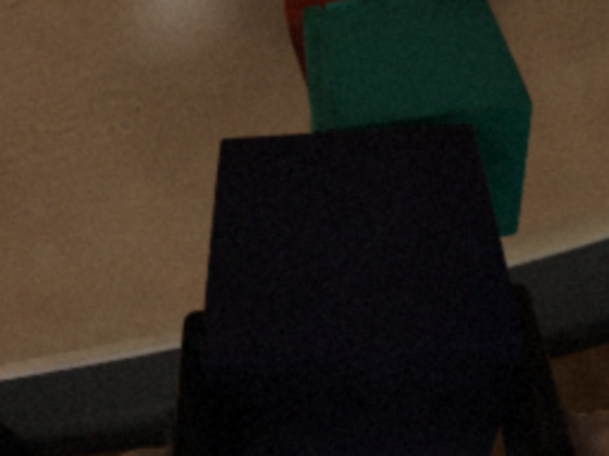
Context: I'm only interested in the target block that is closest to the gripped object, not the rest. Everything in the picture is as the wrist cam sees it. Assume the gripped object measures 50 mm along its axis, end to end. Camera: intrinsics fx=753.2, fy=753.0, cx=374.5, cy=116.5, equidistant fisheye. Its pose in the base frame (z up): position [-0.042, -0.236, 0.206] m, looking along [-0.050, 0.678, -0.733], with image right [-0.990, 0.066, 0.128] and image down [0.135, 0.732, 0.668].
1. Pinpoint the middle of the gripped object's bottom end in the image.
(351, 212)

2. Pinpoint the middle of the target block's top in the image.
(426, 190)

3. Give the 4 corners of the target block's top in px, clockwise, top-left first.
(310, 132), (534, 101), (519, 236), (334, 264)

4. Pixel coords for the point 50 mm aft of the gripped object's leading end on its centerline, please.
(366, 423)

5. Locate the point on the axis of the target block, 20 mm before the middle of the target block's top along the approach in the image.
(442, 261)

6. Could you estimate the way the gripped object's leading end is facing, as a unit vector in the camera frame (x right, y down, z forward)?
[-0.07, -0.67, 0.74]

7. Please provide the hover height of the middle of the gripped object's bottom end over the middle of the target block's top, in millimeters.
4 mm

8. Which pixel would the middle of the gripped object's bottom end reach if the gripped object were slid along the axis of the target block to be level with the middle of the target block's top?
(349, 199)

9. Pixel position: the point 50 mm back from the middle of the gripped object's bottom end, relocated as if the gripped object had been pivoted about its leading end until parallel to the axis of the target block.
(382, 423)

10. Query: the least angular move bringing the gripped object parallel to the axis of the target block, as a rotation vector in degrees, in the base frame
[-1, -3, 0]

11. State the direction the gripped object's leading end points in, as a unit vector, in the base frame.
[-0.06, 0.01, -1.00]

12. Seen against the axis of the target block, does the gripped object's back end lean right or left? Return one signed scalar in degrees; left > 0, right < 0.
3

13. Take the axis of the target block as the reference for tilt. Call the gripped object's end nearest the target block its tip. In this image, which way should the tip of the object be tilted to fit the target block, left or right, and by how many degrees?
Left, 3 degrees

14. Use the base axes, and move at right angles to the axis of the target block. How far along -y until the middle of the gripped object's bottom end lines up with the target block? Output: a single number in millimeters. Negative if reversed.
-1

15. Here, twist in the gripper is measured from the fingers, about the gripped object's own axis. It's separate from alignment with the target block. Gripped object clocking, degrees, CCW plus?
-2°

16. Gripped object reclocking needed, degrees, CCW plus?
+2°
